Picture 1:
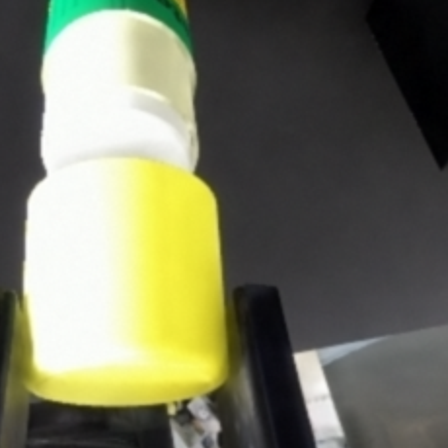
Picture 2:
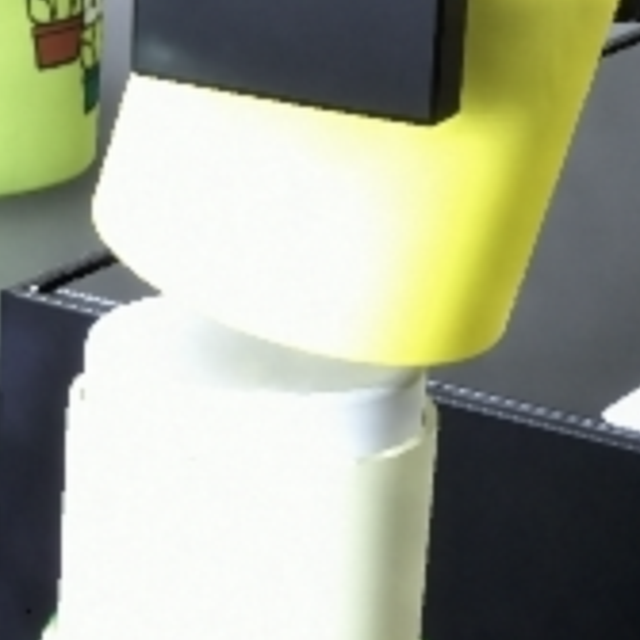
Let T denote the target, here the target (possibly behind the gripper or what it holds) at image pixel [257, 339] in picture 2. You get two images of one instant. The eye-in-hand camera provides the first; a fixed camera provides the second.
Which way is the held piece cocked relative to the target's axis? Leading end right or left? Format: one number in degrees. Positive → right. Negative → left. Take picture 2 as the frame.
-12.8
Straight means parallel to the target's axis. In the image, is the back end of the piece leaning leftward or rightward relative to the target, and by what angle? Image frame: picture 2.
Rightward, 12.8°
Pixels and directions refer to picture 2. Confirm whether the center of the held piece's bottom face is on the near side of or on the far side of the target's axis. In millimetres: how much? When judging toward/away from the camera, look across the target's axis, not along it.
0.8 mm to the near side
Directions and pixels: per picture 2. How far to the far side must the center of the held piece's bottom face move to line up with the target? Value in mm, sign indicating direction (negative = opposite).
+0.8
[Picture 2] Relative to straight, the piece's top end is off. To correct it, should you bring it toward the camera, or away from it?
away
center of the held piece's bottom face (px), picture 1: [123, 213]
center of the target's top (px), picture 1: [121, 174]
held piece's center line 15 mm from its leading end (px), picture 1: [124, 297]
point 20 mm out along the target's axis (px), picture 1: [122, 267]
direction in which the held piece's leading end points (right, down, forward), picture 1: [-0.04, -0.93, 0.36]
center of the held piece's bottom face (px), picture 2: [299, 262]
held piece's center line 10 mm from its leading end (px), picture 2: [339, 137]
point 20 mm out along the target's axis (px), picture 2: [274, 73]
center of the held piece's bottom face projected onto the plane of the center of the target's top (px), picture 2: [293, 345]
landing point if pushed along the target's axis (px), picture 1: [122, 187]
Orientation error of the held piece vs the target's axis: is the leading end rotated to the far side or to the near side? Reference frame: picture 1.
near side
